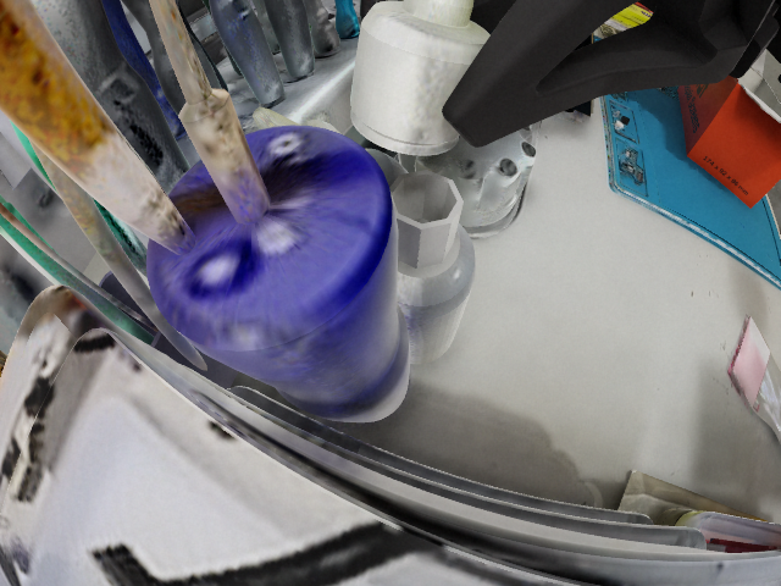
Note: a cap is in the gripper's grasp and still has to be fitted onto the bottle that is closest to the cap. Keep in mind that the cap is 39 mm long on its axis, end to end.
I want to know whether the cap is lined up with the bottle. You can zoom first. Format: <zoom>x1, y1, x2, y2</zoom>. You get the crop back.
<zoom>260, 0, 610, 350</zoom>
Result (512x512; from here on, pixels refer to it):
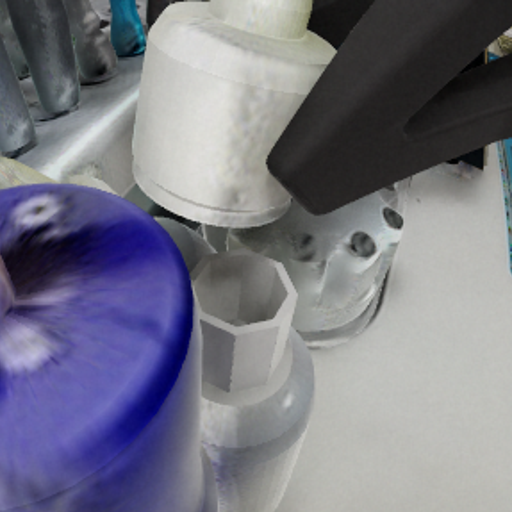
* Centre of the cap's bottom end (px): (214, 174)
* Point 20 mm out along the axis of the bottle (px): (250, 190)
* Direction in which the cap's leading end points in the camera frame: [-0.19, 0.45, 0.87]
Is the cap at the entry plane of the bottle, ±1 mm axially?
No
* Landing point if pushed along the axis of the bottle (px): (212, 268)
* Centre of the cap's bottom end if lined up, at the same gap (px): (250, 193)
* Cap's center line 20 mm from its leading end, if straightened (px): (217, 38)
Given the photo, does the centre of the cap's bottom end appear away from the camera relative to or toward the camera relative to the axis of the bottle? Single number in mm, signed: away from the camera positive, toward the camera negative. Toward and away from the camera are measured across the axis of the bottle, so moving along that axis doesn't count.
3.8
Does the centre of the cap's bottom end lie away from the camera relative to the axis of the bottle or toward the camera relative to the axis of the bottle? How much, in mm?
Away, 3.8 mm
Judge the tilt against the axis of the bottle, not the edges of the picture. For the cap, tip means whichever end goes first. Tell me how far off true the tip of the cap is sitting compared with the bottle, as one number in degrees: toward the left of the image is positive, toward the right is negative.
12°
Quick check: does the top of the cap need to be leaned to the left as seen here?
Yes.
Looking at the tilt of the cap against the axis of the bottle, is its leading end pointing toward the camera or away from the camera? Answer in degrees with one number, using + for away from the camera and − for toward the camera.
-4
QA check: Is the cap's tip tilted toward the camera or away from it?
The tip is tilted 4° toward the camera.
